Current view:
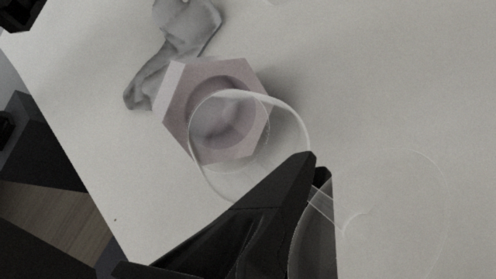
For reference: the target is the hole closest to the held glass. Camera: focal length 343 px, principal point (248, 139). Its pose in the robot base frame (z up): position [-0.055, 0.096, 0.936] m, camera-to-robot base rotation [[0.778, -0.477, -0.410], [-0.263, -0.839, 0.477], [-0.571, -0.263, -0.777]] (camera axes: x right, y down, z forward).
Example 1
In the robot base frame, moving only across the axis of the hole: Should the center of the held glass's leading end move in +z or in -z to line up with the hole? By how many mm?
-z, 11 mm
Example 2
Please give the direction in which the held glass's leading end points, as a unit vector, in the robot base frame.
[-0.53, 0.74, -0.41]
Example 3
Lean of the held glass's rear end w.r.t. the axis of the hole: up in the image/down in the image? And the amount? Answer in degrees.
0 degrees
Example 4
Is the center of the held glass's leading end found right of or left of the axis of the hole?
Left
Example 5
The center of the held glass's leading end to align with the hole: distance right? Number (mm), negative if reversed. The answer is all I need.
14
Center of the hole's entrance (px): (221, 113)
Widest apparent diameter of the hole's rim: 75 px
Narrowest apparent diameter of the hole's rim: 70 px
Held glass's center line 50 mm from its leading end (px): (261, 156)
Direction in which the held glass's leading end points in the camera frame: [-0.37, -0.27, 0.89]
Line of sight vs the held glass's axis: 24 degrees
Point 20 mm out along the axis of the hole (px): (230, 118)
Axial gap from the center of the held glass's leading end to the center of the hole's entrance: 57 mm
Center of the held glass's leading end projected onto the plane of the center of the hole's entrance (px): (204, 114)
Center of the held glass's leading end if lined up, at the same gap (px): (249, 129)
